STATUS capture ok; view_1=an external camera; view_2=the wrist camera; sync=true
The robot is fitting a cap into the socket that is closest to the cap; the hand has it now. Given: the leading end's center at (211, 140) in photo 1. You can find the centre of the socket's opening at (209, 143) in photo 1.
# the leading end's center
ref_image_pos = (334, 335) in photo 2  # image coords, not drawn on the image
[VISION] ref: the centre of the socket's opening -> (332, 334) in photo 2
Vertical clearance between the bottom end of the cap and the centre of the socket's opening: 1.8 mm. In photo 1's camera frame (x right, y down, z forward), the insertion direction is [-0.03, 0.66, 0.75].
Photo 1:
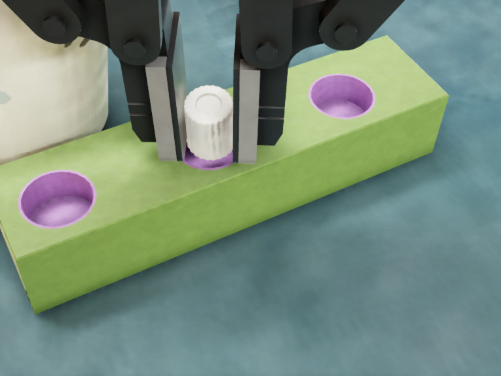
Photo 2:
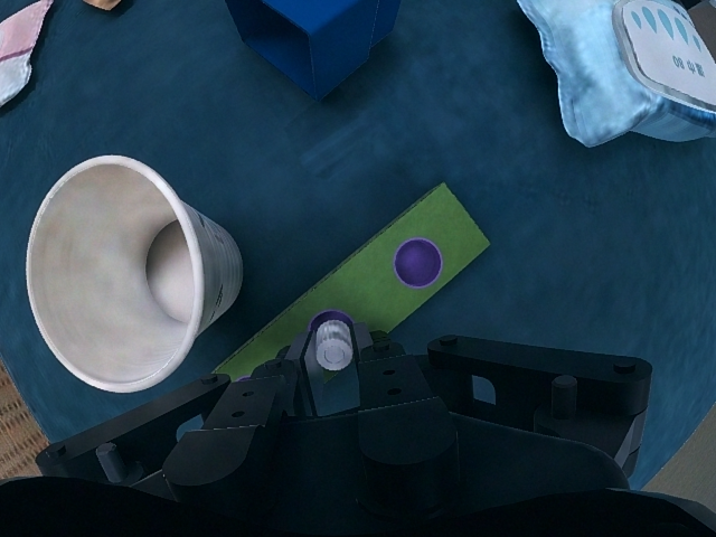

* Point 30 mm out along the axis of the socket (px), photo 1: (207, 66)
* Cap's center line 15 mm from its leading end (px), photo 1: (209, 110)
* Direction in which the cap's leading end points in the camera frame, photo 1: [0.01, 0.52, 0.86]
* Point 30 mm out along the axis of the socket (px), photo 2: (331, 354)
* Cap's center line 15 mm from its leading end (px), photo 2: (334, 351)
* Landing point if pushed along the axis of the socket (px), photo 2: (334, 334)
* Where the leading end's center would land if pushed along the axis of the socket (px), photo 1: (211, 144)

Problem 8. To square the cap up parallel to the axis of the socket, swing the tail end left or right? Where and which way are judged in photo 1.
Right

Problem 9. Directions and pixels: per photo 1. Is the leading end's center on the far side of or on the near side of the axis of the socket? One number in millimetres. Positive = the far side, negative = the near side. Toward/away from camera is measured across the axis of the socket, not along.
-0.4

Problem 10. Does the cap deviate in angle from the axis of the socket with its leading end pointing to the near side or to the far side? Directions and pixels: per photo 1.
Far side

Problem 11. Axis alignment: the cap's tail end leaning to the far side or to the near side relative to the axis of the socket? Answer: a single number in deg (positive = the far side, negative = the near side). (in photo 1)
-9.7

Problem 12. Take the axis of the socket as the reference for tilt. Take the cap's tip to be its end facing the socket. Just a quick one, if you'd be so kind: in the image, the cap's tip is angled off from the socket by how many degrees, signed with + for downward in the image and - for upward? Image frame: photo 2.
-10.0°
